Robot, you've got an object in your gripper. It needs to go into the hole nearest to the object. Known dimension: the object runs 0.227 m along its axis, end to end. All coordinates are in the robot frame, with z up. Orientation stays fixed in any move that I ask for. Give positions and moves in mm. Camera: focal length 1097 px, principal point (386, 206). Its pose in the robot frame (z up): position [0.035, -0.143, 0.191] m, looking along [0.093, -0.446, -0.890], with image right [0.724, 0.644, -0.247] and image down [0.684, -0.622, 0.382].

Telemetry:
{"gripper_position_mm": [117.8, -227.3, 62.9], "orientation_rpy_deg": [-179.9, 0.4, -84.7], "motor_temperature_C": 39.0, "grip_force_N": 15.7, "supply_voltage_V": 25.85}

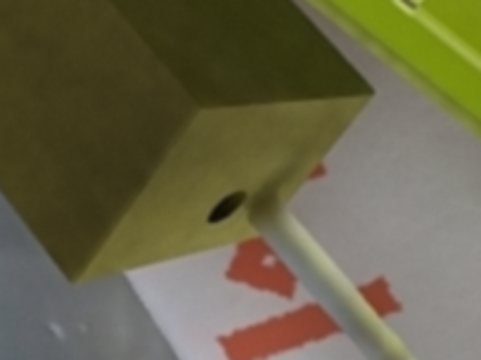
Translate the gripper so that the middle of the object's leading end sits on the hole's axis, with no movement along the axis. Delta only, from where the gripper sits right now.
[-2.2, -0.8, 6.0]
